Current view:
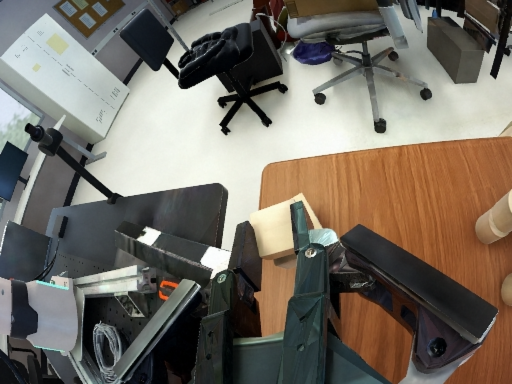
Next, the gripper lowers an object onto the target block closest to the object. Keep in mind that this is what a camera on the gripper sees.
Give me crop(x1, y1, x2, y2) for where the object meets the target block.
crop(230, 190, 340, 300)
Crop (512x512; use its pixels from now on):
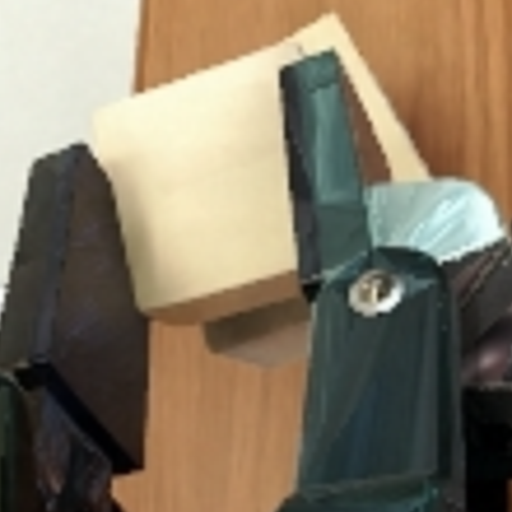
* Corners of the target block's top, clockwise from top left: (153, 169), (328, 93), (398, 282), (206, 355)
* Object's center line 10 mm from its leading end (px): (224, 184)
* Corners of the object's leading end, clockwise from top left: (131, 141), (324, 73), (379, 271), (168, 334)
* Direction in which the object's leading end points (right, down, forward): [0.41, 0.40, 0.82]
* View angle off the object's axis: 23°
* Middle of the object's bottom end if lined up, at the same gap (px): (245, 205)
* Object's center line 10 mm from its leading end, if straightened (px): (223, 184)
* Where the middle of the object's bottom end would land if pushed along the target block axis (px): (272, 221)
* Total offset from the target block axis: 0.5 mm
